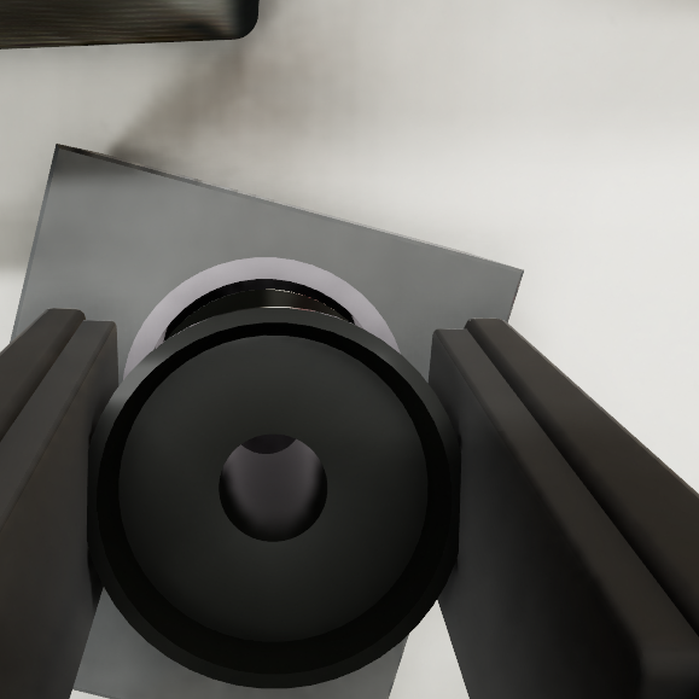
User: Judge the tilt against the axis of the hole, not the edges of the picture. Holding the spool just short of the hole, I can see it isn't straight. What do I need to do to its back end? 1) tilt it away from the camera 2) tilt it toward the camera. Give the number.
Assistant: 1
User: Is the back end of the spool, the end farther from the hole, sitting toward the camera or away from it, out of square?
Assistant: Toward the camera
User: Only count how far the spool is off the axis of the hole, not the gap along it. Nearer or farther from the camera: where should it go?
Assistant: nearer
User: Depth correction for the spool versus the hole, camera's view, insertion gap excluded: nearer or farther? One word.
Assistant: nearer
